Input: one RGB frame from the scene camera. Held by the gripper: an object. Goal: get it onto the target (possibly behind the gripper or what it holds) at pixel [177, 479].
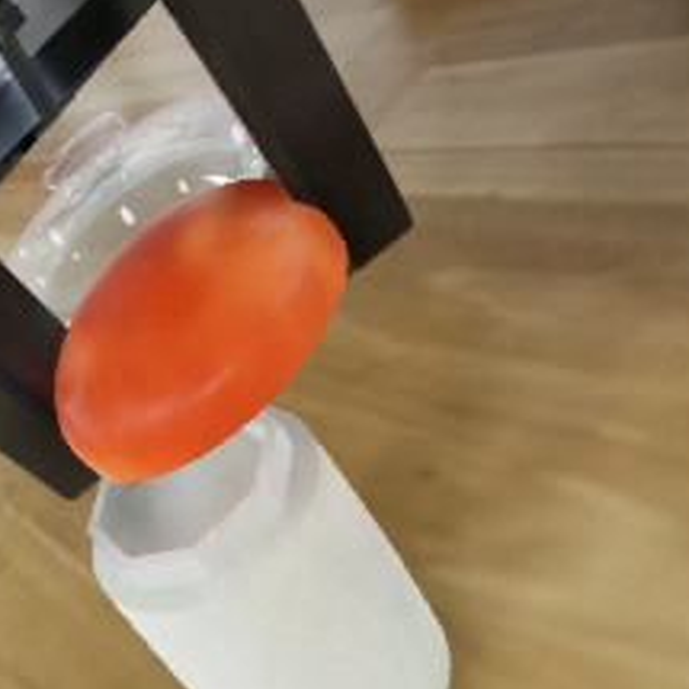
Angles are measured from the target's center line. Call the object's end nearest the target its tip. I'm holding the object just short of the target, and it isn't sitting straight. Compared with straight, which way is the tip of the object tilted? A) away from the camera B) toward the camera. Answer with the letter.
B

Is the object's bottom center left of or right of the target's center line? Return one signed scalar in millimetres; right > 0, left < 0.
+9.0

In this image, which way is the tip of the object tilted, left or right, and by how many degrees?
Right, 7.0 degrees

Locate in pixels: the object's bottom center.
(203,353)

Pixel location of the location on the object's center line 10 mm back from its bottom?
(133,270)

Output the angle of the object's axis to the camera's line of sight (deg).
63.8°

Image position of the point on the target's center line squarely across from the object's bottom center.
(119,405)

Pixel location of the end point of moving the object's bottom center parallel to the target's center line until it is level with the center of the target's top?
(255,436)

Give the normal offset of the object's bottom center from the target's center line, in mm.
9.3 mm
